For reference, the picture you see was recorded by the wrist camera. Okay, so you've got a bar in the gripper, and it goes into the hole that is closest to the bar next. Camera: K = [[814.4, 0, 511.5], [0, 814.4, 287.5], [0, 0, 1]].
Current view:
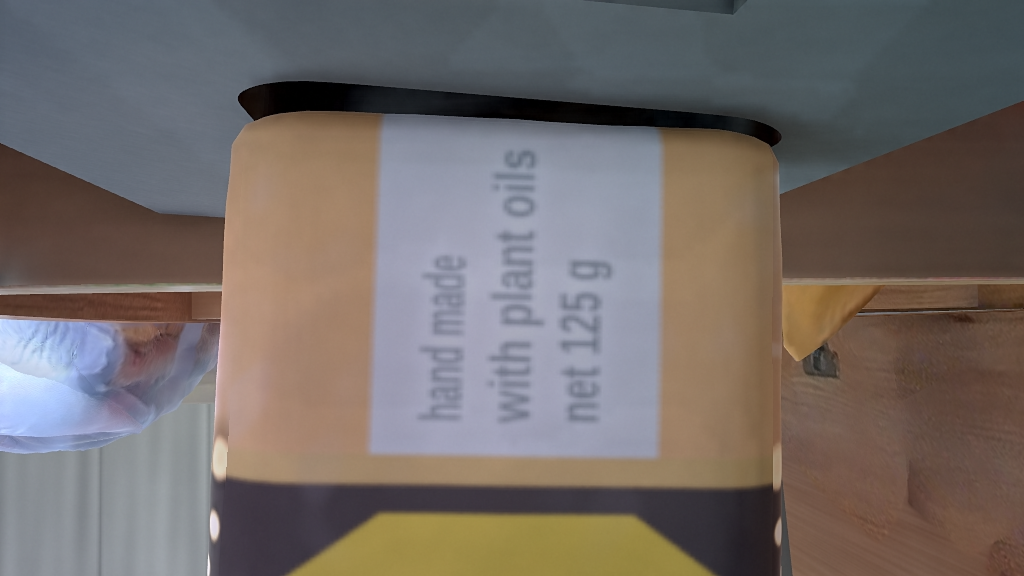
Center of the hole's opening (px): (510, 137)
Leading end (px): (507, 137)
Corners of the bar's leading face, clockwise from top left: (232, 93), (787, 116), (707, 169), (291, 154)
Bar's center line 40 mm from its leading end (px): (498, 523)
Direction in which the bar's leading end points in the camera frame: [0.02, -1.00, 0.06]
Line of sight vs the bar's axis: 76°
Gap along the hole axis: 1.4 mm
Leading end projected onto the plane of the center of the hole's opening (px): (508, 124)
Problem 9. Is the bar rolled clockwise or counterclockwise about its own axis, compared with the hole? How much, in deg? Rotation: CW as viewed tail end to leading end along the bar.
Counterclockwise, 3°
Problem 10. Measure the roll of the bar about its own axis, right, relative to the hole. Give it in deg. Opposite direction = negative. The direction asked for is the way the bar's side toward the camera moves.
-3
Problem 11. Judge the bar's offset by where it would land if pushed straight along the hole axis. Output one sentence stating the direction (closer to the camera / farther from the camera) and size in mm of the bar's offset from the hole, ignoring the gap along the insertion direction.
The bar is 5.5 mm closer to the camera.
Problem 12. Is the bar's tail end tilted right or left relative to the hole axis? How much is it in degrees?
Right, 2°
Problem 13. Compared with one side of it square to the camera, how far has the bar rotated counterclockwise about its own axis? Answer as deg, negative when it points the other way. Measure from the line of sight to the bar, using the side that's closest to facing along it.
-3
